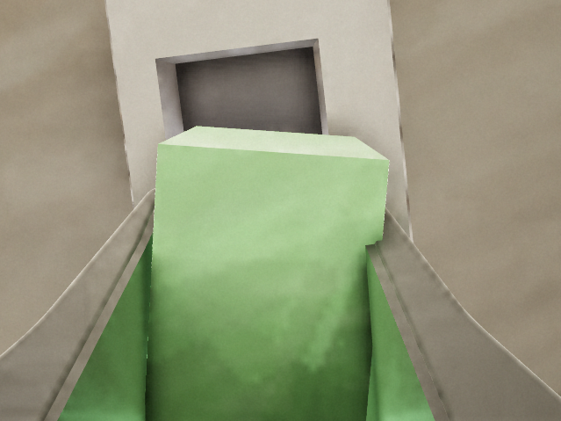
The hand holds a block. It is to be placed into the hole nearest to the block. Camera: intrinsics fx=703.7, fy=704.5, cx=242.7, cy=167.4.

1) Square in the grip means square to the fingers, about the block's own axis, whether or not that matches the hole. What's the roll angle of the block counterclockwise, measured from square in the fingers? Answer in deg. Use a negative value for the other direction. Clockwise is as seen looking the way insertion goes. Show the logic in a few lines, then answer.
Across its leading end, its midline runs from [189, 241] to [345, 253]
Square in the fingers, that would run from [189, 249] to [345, 244]
So it's rolled about 6° clockwise
So: -6
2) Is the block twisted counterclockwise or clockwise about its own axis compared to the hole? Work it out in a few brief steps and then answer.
Across its leading end, its midline runs from [189, 241] to [345, 253]
Matched to the hole, that would run from [190, 255] to [345, 238]
So it's rolled about 11° clockwise
So: Clockwise
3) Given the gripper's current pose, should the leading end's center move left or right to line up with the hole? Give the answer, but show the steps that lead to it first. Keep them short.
Leading end at [267, 247], hole at [250, 167]
Gap along the axis ≈ 3.5 mm
Pushed straight in, it lands at [267, 242]
Its miss has a component of 17.6 px right
Scale that way ≈ 5.88 px/mm
Offset = 17.6 / 5.88 = 3.0 mm
So: Left
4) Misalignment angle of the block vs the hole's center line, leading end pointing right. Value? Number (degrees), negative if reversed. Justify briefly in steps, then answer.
Leading end at [267, 247]
30 mm back along its center line: [262, 301]
If it were straight, that would be at [261, 300]
The difference has a component of 1.2 px right
At about 8.09 px/mm, that's 1.2 / 8.09 = 0.1 mm
Its rear end leans asin(0.1 / 30) = 0° that way
So: 0
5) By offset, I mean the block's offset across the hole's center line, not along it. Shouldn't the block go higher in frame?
Yes
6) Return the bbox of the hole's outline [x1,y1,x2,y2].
[154, 38, 343, 290]
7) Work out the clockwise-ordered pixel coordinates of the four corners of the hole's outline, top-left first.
[154, 58], [318, 38], [343, 274], [185, 290]
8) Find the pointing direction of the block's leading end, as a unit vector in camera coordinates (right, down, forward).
[0.05, -0.11, 0.99]
